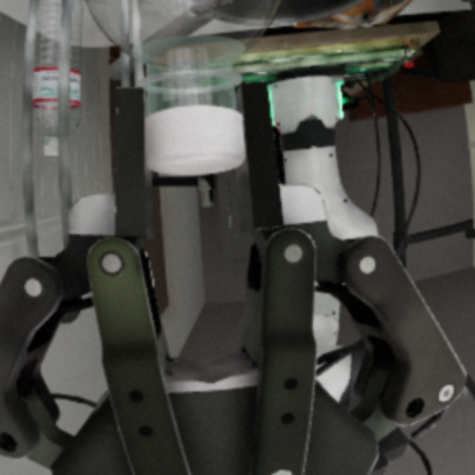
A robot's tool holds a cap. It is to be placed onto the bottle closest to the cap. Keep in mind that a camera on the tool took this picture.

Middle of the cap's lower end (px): (193, 124)
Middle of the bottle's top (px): (190, 86)
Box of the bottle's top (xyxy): [138, 74, 241, 94]
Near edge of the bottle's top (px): (189, 74)
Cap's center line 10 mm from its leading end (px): (195, 161)
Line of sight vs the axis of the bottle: 79.3°
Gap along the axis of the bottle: 10.6 mm
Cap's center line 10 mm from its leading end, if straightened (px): (195, 162)
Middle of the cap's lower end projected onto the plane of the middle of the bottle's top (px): (191, 86)
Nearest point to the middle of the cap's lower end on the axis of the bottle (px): (192, 124)
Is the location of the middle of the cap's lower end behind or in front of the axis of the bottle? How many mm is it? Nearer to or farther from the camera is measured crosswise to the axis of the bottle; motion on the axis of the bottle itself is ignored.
Hard to tell from this view: probably between 2.0 mm in front and 9.0 mm behind. I'd look again from closer, or from another side.
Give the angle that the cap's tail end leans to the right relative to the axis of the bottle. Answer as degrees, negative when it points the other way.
-0.3
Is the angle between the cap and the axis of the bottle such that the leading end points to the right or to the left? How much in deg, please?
Right, 0.3°
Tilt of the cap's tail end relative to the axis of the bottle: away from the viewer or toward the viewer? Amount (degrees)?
Toward, 14.3°
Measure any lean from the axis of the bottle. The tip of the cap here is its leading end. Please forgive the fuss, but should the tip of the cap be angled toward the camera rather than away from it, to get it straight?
Yes
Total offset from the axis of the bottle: 0.2 mm
